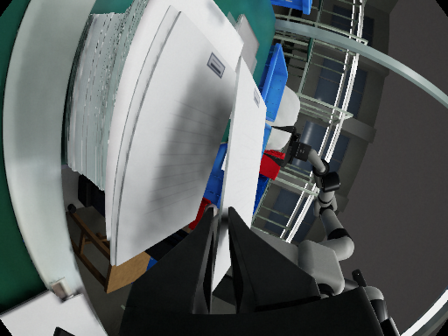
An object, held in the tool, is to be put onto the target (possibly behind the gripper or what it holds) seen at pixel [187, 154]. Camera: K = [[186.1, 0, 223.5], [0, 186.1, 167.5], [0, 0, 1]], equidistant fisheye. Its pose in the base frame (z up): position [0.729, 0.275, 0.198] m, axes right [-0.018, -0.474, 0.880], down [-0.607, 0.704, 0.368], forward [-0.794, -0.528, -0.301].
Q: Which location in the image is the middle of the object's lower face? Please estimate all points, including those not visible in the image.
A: (245, 177)
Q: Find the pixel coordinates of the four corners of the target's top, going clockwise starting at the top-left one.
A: (181, 9), (242, 81), (195, 219), (116, 267)
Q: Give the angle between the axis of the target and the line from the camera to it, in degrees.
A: 61
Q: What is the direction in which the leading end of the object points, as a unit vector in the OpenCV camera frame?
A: [-0.93, -0.14, 0.34]
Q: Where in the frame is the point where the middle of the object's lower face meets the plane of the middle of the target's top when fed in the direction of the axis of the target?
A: (205, 160)
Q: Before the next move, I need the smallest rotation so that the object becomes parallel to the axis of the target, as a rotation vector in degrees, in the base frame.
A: [-10, -10, 0]
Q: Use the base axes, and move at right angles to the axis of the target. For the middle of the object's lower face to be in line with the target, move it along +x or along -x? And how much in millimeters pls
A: 28.4 mm +x
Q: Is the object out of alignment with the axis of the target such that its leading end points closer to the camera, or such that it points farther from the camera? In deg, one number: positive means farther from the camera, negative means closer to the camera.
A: 3
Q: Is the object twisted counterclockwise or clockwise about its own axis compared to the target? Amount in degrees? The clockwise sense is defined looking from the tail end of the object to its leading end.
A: 3 deg clockwise
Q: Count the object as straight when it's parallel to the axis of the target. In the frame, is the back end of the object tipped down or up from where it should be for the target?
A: up
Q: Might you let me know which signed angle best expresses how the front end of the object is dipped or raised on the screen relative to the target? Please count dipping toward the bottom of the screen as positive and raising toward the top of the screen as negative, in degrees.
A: +13°
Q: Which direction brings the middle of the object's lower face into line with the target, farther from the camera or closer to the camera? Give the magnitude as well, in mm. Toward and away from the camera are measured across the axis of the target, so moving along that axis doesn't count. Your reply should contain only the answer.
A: 34.3 mm closer
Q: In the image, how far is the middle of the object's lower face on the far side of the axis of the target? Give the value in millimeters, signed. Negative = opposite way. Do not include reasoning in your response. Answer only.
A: 34.3
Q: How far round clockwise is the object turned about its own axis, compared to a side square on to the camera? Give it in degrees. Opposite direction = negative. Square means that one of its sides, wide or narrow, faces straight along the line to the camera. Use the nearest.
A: -6
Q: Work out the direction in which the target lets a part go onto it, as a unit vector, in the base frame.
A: [0.00, 0.00, -1.00]
